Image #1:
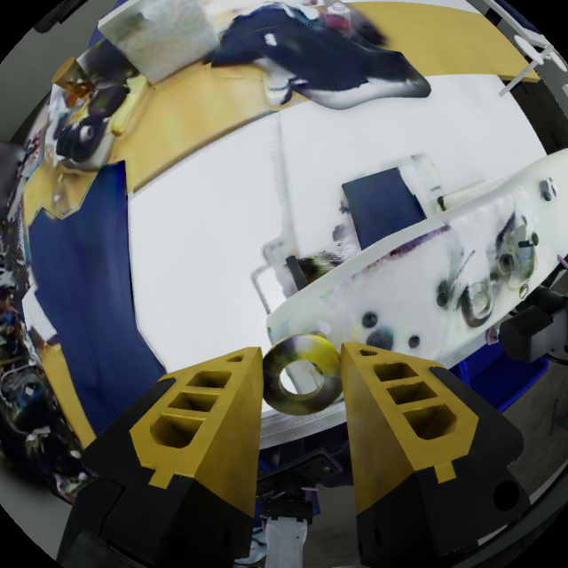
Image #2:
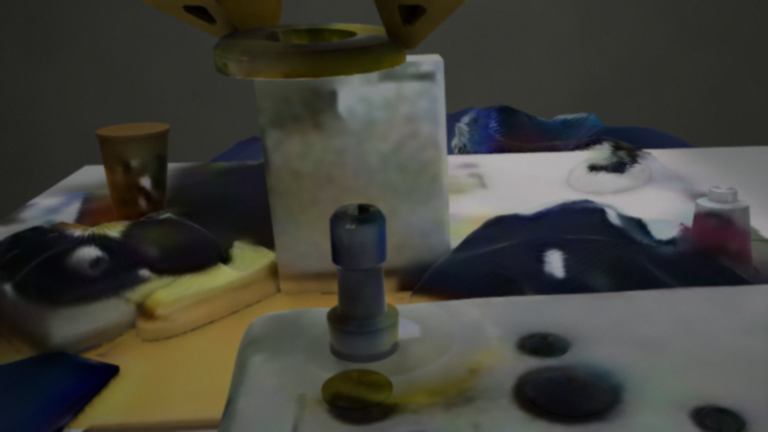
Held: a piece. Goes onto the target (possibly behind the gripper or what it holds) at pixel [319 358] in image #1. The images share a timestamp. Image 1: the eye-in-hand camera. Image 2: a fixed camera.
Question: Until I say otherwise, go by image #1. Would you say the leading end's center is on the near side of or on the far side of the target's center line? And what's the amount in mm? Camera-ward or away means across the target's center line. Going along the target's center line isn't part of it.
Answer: 3.3 mm to the near side

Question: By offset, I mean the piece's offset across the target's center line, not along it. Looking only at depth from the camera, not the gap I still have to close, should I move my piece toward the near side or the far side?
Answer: Toward the far side.

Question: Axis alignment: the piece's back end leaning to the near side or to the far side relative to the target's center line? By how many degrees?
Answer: 2° to the far side

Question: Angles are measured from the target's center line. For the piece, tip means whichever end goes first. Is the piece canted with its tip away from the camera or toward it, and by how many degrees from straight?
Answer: Tip toward the camera, 2°

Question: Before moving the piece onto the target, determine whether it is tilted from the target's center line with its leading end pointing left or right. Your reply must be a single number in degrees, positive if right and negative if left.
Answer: 0
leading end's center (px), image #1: [300, 375]
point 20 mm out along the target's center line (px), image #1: [322, 372]
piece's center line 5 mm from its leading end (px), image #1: [300, 380]
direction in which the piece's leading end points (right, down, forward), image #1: [0.06, -0.07, 1.00]
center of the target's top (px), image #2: [358, 210]
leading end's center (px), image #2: [311, 64]
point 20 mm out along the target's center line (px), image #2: [354, 109]
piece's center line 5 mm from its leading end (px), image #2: [309, 38]
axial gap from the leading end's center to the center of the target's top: 27.9 mm
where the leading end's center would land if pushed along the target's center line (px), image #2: [319, 202]
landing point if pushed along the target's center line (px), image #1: [301, 354]

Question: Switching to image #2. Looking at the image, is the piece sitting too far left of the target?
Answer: Yes

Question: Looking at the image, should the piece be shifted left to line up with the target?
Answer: No
